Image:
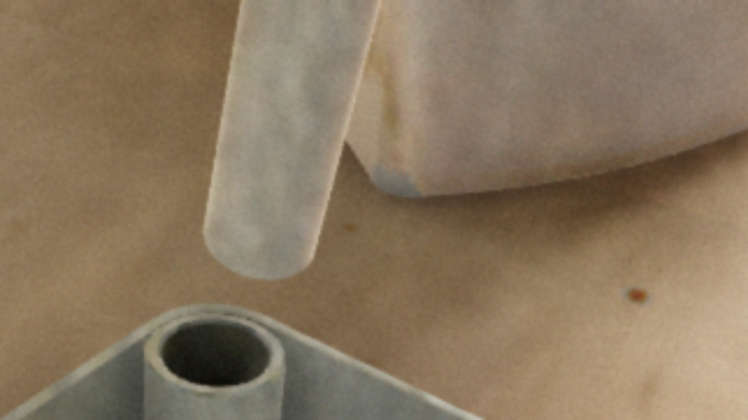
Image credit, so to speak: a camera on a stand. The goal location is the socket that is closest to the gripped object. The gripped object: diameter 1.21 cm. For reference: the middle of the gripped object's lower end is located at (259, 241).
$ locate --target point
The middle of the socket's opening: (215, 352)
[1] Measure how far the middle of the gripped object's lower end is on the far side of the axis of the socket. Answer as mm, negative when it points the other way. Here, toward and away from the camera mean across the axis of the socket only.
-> +0.7
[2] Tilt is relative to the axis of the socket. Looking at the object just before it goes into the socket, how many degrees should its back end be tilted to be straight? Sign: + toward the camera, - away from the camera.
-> -12°
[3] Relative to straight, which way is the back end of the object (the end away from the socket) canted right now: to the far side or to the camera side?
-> Camera side
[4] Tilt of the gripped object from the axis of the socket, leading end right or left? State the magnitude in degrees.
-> left, 5°
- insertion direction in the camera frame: [-0.20, 0.76, 0.62]
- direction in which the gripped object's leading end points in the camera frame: [-0.31, 0.60, 0.74]
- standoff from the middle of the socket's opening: 15.3 mm
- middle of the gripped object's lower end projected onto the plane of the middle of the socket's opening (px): (251, 351)
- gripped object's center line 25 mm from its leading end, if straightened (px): (275, 24)
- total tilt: 13°
